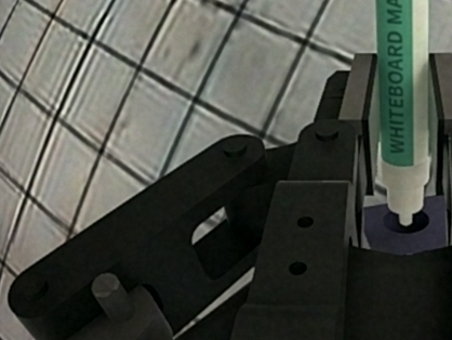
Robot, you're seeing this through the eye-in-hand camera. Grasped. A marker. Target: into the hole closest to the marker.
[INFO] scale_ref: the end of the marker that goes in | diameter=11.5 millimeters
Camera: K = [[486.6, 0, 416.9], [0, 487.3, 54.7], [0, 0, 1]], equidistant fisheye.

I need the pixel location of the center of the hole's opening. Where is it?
(406, 220)
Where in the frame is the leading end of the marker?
(405, 226)
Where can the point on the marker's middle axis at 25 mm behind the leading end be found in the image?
(404, 161)
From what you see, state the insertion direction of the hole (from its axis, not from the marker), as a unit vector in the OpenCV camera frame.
[0.00, 0.97, 0.26]
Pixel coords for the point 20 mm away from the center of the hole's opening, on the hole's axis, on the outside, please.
(405, 169)
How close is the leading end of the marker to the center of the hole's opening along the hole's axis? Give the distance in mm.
2 mm
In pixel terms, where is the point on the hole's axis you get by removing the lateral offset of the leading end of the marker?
(406, 214)
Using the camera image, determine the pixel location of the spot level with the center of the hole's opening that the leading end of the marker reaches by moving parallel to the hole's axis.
(406, 231)
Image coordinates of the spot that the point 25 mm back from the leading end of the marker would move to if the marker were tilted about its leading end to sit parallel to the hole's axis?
(404, 159)
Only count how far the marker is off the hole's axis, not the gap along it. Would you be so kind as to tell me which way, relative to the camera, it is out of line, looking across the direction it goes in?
Toward the camera
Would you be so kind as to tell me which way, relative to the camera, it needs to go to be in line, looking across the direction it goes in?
Away from the camera
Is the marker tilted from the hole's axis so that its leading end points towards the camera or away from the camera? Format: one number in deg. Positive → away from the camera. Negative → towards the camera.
3
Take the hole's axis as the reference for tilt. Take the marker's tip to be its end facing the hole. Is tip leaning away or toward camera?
away
